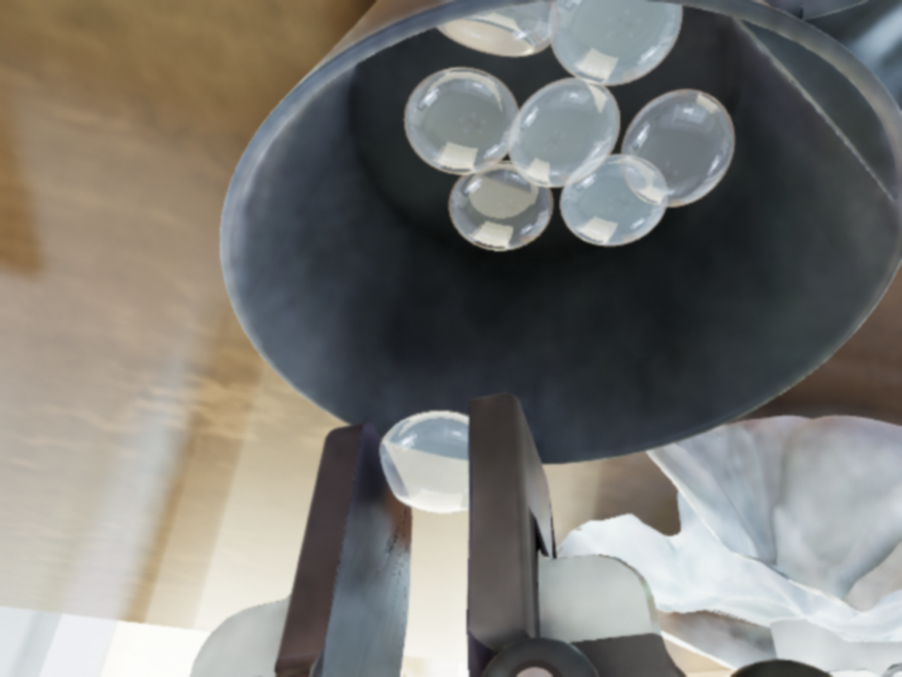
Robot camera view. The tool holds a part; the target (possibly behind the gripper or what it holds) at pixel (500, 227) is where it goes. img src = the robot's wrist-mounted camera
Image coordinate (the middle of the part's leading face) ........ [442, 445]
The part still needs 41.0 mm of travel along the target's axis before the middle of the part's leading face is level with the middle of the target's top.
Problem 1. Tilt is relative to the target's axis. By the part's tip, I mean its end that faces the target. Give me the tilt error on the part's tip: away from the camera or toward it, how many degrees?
Away from the camera, 12°

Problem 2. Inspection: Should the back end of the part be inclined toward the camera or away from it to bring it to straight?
The back end should be inclined 12° away from the camera.

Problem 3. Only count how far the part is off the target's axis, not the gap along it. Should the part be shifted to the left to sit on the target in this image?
No

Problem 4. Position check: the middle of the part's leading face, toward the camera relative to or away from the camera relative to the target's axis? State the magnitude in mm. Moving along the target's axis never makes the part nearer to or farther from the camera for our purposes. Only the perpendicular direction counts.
7.5 mm away
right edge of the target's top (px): [532, 228]
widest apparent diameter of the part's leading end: 117 px
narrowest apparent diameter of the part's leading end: 80 px
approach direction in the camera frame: [0.05, -0.78, 0.63]
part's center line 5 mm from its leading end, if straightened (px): [440, 475]
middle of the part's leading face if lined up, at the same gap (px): [498, 422]
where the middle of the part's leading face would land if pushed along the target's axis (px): [454, 255]
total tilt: 12°
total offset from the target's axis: 11.1 mm
